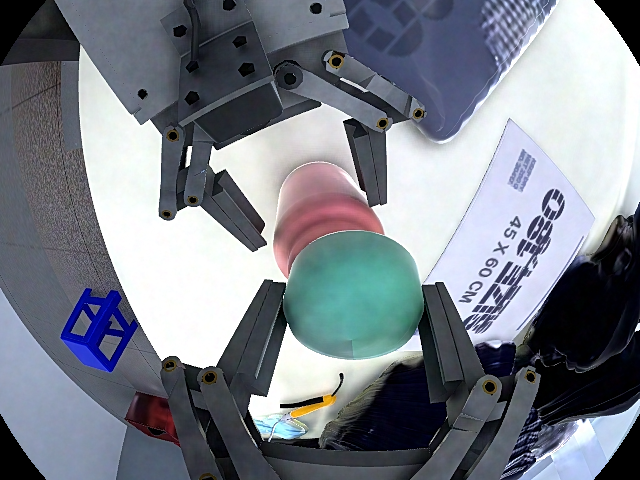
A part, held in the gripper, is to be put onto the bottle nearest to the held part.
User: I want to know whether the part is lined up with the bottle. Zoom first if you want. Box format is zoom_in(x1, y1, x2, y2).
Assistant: zoom_in(260, 200, 470, 410)
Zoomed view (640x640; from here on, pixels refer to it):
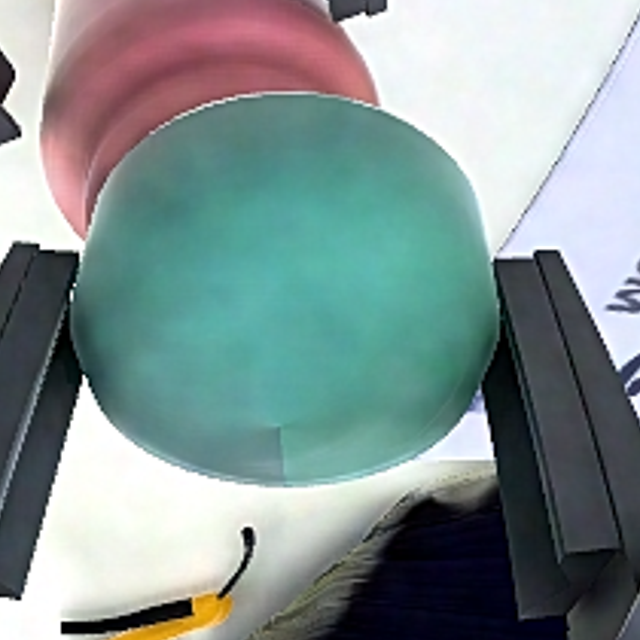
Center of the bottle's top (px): [231, 219]
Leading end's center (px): [287, 247]
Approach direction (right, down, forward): [-0.10, -0.52, 0.85]
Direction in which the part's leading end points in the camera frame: [0.13, -0.55, 0.83]
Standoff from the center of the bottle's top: 0.0097 m
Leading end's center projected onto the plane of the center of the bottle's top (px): [277, 215]
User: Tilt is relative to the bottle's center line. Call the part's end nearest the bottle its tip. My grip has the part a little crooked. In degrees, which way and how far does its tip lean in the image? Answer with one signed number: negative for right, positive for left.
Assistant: -13°
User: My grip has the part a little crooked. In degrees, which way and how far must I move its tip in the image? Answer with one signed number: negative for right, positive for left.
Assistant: 13°
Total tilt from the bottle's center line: 13°
